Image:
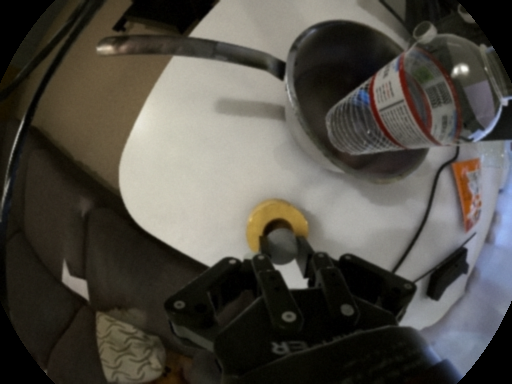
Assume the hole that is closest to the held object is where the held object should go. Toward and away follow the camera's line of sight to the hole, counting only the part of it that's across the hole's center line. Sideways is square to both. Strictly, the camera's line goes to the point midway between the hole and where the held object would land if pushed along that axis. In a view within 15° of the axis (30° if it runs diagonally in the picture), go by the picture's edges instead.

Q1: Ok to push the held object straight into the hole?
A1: No. Tilt the held object's back end 7 degrees right and 18 degrees to the near side, pivoting on its leading end. Move the held object 1.0 mm to the near side. Then guide it straight in.

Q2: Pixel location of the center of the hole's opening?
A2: [278, 234]

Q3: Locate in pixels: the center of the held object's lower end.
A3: [280, 241]

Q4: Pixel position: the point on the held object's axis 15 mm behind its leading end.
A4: [282, 252]

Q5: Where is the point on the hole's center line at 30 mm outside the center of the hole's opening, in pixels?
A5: [282, 246]

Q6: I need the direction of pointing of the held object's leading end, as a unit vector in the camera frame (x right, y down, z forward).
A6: [-0.01, -0.44, 0.90]

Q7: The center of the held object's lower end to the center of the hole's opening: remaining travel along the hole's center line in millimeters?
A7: Can't tell exactly from this far: roughly 0 to 18 mm. A closer look would settle it.

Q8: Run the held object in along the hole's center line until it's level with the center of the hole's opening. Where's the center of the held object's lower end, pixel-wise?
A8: [278, 235]

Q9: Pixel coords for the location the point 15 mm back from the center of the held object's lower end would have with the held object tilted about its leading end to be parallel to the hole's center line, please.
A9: [283, 247]
